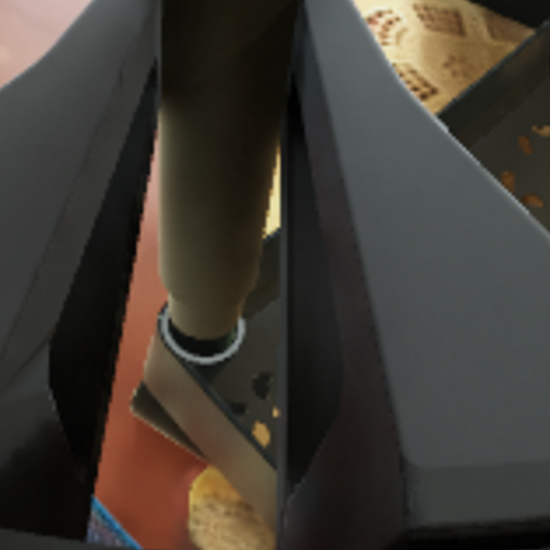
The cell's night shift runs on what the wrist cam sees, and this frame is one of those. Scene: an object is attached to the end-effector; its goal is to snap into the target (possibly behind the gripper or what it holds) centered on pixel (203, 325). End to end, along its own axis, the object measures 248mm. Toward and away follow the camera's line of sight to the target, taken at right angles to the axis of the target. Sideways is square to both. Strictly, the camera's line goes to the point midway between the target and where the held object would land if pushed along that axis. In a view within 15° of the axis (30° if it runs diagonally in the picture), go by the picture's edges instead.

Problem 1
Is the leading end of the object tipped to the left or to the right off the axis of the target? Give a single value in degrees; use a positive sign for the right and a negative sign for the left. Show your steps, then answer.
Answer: Leading end at (205, 308)
50 mm back along its center line: (217, 168)
If it were straight, that would be at (266, 181)
The difference has a component of 49.9 px to the left
At about 6.96 px/mm, that's 49.9 / 6.96 = 7.2 mm
Its tail end leans asin(7.2 / 50) = 8° that way, so its leading end points to the right
Answer: 8

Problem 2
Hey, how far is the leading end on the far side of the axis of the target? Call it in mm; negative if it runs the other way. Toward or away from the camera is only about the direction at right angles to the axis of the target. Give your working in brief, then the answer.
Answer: Leading end at (205, 308), target at (203, 325)
Gap along the axis ≈ 21.1 mm
Pushed straight in, it lands at (186, 344)
Its miss has a component of 23.8 px nearer to the camera
Scale that way ≈ 4.29 px/mm
Offset = 23.8 / 4.29 = 5.5 mm
Answer: -5.5

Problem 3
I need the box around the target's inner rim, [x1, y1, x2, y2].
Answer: [169, 296, 235, 355]

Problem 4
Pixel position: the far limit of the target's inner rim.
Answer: (216, 299)

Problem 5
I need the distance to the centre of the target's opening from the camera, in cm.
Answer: 20.1 cm
